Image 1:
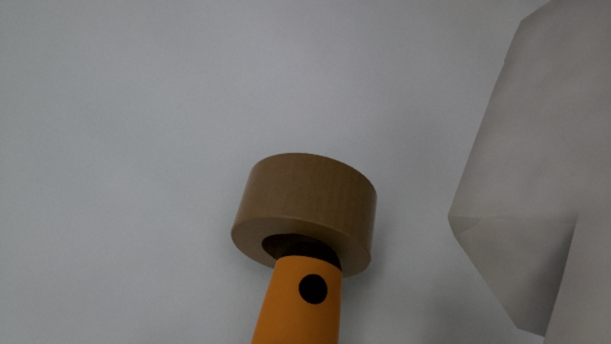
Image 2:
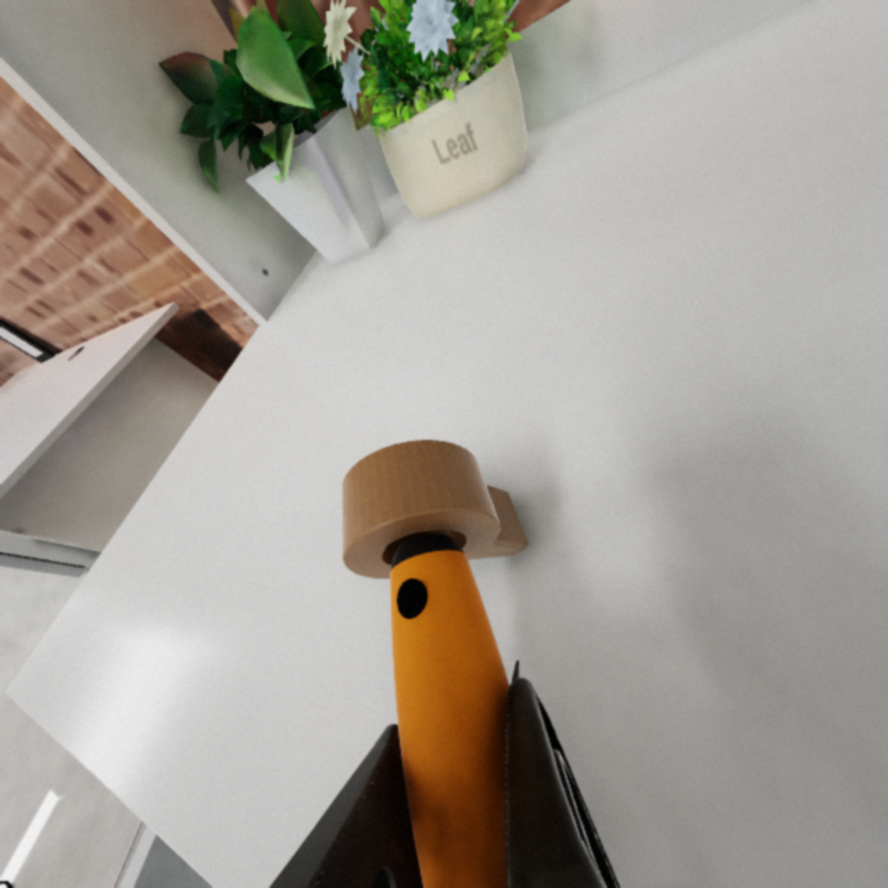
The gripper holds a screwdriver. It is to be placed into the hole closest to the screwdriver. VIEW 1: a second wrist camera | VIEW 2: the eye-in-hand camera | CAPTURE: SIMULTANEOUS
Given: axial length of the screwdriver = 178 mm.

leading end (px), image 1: (312, 252)
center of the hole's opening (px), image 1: (299, 251)
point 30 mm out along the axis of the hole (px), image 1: (280, 340)
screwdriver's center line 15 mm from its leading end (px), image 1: (304, 295)
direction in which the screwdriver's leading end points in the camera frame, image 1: [0.19, -0.81, 0.55]
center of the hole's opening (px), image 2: (425, 550)
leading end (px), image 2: (425, 545)
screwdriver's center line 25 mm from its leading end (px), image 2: (443, 641)
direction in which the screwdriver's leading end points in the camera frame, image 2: [-0.22, -0.76, 0.61]
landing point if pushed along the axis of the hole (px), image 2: (424, 541)
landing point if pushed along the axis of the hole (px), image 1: (313, 248)
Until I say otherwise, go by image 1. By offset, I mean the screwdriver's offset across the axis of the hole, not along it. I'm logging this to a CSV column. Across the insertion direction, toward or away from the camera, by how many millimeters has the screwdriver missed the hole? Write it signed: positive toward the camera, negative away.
6
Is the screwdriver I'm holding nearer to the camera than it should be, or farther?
It's nearer than it should be.
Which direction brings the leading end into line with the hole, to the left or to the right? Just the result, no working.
left
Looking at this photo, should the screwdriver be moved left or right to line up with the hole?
It should be moved left.
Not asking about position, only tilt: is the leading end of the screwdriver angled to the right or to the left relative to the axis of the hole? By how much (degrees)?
0 degrees
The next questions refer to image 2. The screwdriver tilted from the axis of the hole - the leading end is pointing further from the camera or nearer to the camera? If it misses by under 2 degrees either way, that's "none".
none
